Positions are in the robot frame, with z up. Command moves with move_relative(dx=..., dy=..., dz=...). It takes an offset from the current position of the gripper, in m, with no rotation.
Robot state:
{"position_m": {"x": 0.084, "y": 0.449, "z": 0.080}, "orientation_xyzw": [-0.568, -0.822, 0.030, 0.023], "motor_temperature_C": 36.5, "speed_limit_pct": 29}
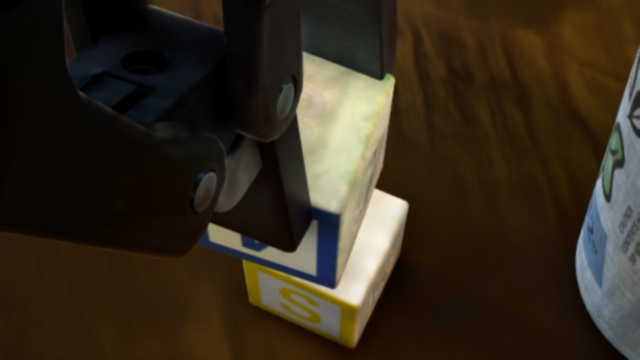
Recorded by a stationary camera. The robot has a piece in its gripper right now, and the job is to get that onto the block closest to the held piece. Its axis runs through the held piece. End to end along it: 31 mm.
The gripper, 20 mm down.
move_relative(dx=0.000, dy=0.000, dz=-0.020)
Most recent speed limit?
29%
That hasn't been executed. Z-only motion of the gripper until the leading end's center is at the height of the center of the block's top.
move_relative(dx=0.000, dy=0.000, dz=-0.027)
